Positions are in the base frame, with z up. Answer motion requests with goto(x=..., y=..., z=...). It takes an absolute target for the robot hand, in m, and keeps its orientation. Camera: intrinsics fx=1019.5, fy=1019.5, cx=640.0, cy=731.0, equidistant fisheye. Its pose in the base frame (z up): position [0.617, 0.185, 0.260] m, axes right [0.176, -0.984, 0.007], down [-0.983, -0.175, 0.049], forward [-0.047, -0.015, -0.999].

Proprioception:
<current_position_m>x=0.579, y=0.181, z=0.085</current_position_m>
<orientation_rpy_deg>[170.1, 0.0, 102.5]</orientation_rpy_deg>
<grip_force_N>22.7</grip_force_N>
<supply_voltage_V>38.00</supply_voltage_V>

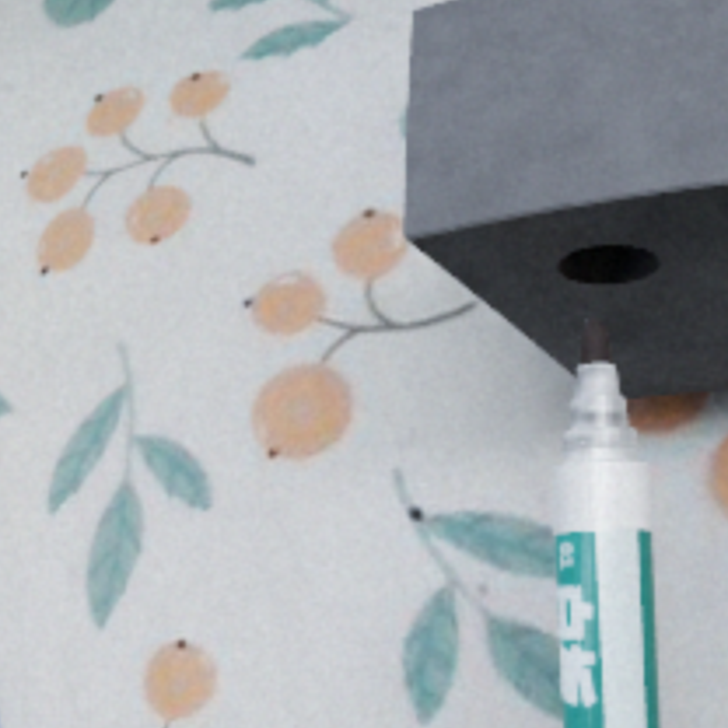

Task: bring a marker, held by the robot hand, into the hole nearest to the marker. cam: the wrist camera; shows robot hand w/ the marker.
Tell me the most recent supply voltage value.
38.00 V
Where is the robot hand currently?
x=0.579, y=0.181, z=0.085
